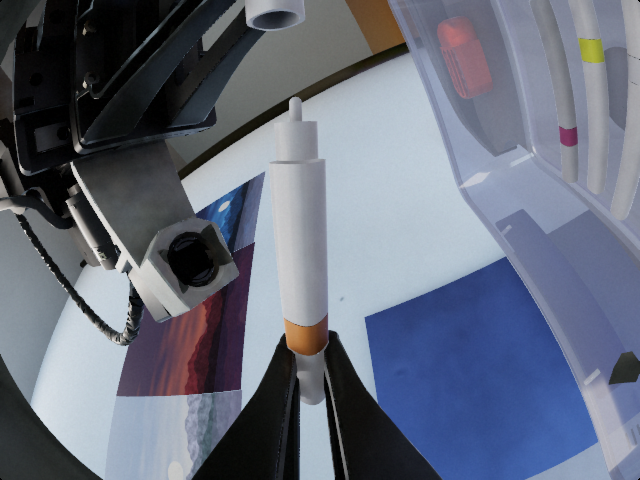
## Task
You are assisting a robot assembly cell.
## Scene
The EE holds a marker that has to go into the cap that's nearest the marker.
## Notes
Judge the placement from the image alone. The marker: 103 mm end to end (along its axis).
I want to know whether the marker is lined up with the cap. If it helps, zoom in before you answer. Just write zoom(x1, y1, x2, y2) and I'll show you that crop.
zoom(120, 0, 480, 360)
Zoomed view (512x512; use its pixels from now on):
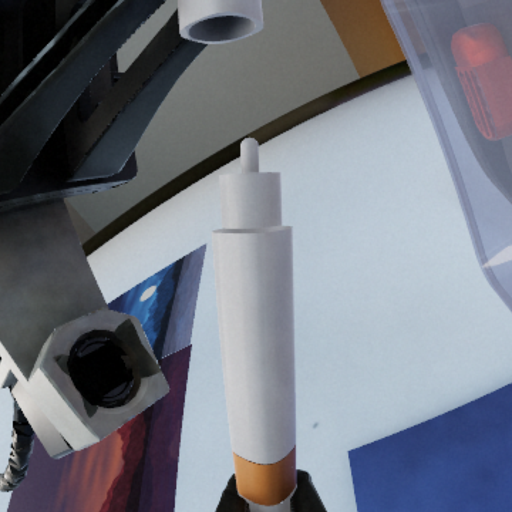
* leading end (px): [249, 137]
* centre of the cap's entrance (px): [221, 29]
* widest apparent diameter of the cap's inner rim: 68 px
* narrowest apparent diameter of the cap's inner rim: 25 px
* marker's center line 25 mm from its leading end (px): [254, 281]
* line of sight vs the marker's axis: 83°
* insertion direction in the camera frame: [-0.09, -0.92, -0.38]
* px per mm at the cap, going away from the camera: 2.2
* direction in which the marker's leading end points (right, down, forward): [-0.03, -0.92, -0.38]
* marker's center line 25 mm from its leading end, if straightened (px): [264, 280]
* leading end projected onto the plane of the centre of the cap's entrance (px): [238, 31]
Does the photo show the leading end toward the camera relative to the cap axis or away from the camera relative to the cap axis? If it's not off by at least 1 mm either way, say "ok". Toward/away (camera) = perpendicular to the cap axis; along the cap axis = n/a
away
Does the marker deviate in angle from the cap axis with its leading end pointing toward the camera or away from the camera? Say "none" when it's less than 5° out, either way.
none
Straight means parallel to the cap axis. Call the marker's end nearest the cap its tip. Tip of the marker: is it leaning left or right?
Right.
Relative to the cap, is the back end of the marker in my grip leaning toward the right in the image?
No
